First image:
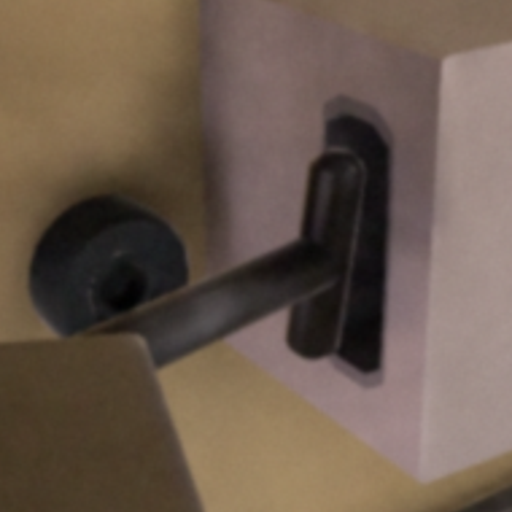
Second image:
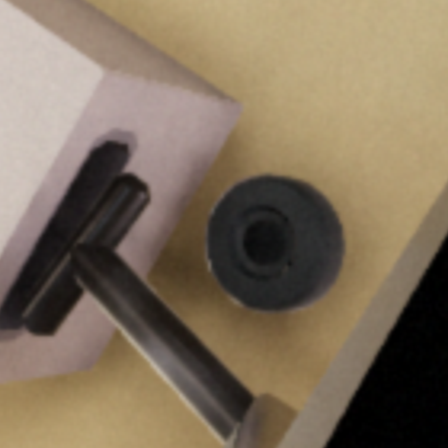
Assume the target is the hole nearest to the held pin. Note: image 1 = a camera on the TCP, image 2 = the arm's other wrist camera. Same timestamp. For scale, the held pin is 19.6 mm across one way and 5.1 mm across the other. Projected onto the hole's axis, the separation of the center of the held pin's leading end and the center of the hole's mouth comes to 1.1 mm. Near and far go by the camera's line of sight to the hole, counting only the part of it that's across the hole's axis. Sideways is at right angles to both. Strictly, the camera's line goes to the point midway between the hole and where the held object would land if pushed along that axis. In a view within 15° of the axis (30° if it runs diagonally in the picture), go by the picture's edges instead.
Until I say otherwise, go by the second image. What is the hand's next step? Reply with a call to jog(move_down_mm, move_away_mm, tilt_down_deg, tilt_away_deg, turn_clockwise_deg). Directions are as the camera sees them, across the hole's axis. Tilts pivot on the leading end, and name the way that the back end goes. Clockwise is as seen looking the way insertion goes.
jog(0.3, -0.3, -6, 14, -7)
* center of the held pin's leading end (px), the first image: (340, 249)
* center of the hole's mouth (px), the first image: (353, 246)
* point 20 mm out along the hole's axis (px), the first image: (155, 301)
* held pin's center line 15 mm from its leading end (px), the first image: (225, 302)
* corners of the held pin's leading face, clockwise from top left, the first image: (336, 138), (377, 155), (345, 355), (308, 335)
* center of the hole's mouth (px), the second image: (63, 236)
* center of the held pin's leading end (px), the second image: (73, 241)
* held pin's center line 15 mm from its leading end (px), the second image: (155, 328)
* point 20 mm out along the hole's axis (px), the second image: (206, 352)
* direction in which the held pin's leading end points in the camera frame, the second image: [-0.55, -0.40, 0.74]
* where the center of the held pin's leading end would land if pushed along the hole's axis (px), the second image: (65, 235)
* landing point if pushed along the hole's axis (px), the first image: (351, 247)
